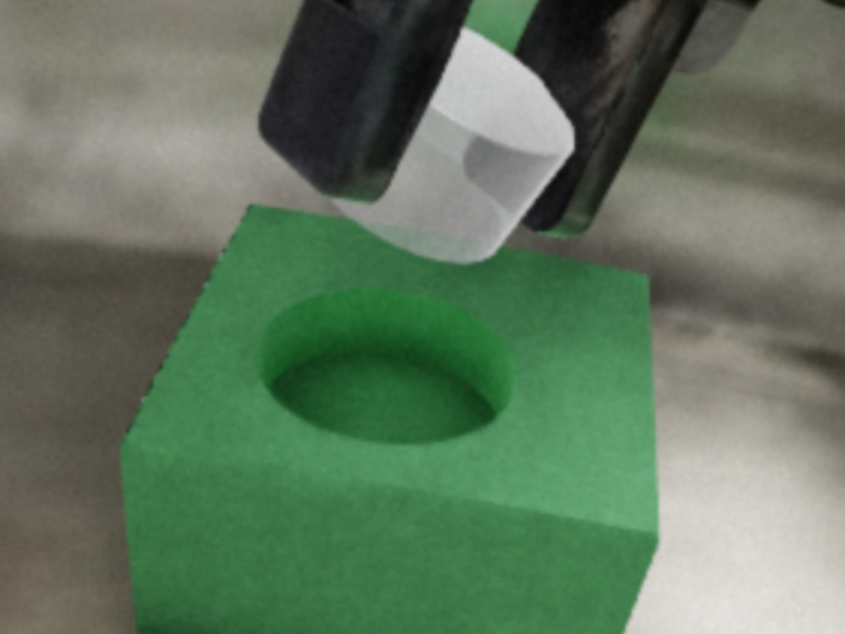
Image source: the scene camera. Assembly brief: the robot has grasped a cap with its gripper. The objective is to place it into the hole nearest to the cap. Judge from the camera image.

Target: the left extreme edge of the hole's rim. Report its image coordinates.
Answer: [257, 344]
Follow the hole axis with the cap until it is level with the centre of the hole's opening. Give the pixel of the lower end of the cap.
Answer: [386, 302]
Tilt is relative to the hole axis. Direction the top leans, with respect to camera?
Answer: Toward the camera.
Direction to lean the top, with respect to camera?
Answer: Away from the camera.
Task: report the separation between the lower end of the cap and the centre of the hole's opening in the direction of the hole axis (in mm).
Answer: 18.6 mm
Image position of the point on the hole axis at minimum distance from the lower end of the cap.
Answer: [405, 234]
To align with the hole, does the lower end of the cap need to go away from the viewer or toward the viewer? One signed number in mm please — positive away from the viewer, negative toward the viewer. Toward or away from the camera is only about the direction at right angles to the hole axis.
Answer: -13.4
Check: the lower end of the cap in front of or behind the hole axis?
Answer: Behind
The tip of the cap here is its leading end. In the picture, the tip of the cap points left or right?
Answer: left
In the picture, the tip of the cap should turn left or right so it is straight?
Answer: right
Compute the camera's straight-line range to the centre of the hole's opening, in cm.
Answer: 14.5 cm
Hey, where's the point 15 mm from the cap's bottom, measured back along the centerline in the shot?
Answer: [463, 94]
